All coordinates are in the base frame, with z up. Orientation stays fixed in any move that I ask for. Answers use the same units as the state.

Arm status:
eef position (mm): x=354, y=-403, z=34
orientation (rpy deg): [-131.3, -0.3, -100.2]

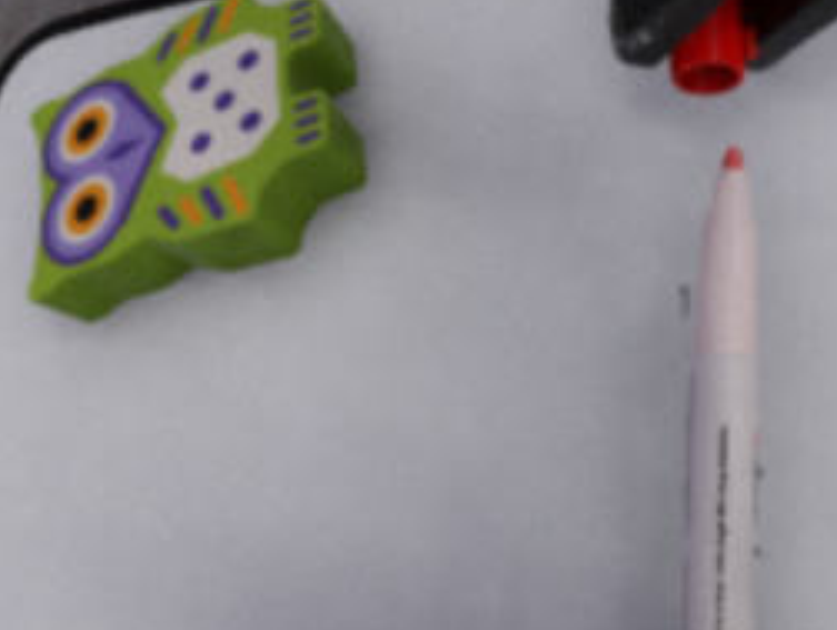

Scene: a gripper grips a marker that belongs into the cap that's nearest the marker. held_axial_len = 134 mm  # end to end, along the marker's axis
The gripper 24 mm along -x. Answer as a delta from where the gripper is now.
x=-24, y=0, z=0
